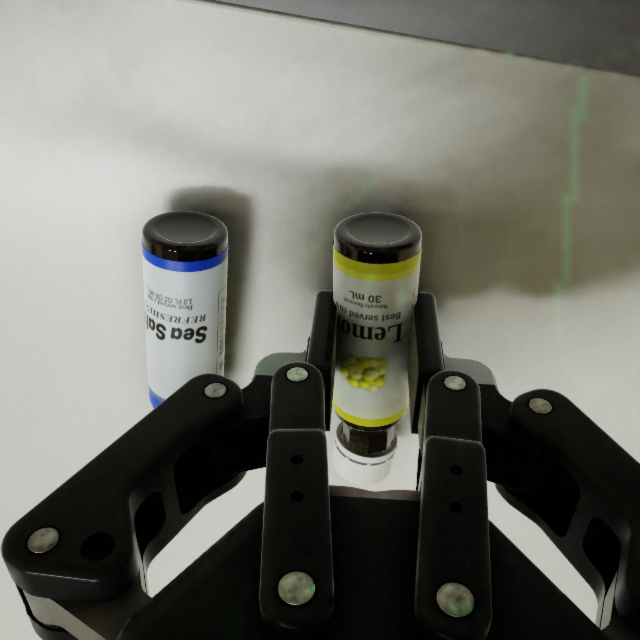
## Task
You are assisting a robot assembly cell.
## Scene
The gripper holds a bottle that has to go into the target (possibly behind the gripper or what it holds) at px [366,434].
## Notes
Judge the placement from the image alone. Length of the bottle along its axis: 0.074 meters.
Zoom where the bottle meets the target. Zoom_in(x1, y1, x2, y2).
zoom_in(230, 290, 470, 530)
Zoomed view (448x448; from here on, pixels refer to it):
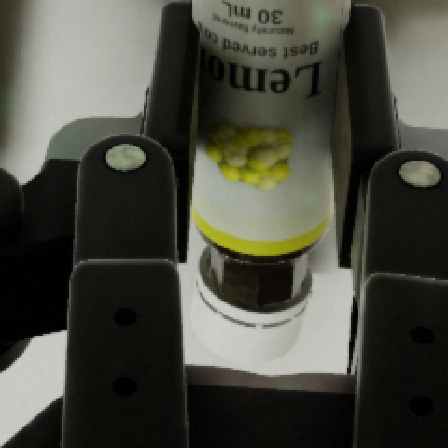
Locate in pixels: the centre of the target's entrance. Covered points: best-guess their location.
(255, 270)
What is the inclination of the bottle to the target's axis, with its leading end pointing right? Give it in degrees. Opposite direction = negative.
7
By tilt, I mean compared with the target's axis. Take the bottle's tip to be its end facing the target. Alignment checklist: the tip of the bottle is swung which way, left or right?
right
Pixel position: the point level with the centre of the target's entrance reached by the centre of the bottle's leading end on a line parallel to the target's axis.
(256, 282)
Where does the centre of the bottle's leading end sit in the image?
(258, 272)
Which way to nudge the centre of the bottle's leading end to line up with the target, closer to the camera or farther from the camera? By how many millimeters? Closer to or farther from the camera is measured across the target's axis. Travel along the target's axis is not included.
Farther, 3.0 mm
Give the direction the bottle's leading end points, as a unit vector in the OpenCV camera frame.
[0.01, 0.83, 0.55]
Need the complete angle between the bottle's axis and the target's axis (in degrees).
7°
